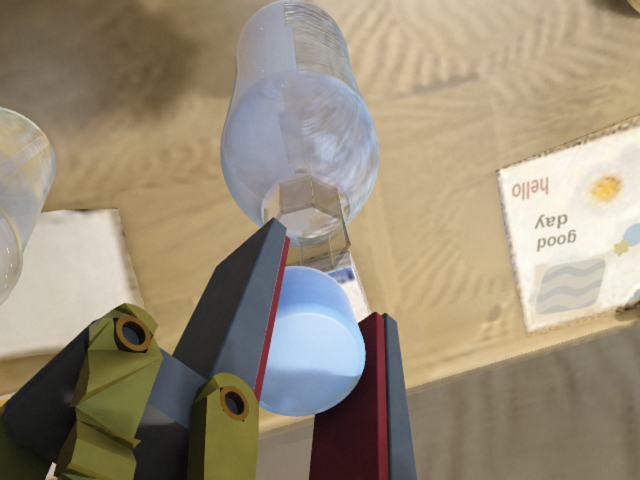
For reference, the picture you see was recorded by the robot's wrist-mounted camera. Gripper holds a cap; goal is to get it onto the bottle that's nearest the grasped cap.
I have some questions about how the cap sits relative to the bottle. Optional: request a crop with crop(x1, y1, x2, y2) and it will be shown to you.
crop(130, 150, 430, 450)
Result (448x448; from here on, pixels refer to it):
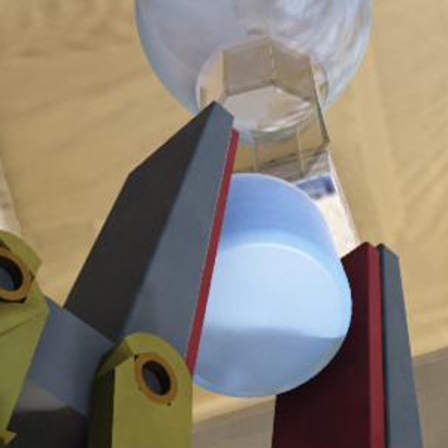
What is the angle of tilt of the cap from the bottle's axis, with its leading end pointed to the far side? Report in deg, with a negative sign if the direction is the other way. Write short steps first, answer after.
If it were straight, the cap would be seen about 39° from end-on
It's seen about 29° from end-on
Its back end leans 39 - 29 = 10° to the near side, so its leading end points to the far side
Answer: 10
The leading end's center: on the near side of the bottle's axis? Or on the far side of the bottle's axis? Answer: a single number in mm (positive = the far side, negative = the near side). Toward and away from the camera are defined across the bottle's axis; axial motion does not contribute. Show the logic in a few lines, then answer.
Leading end at [242, 252], bottle at [265, 136]
Gap along the axis ≈ 30.1 mm
Pushed straight on, it lands at [238, 160]
Its miss has a component of 21.6 px to the far side
Scale that way ≈ 4.12 px/mm
Offset = 21.6 / 4.12 = 5.2 mm
Answer: 5.2
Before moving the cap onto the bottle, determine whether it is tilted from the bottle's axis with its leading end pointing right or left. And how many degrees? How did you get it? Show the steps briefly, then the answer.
Leading end at [242, 252]
20 mm back along its center line: [255, 313]
If it were straight, that would be at [245, 332]
The difference has a component of 10.8 px right
At about 6.28 px/mm, that's 10.8 / 6.28 = 1.7 mm
Its back end leans asin(1.7 / 20) = 5° that way, so its leading end points left
Answer: left, 5 degrees
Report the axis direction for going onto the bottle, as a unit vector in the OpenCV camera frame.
[-0.06, -0.53, 0.85]
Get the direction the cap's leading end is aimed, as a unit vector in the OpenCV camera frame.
[-0.14, -0.36, 0.92]
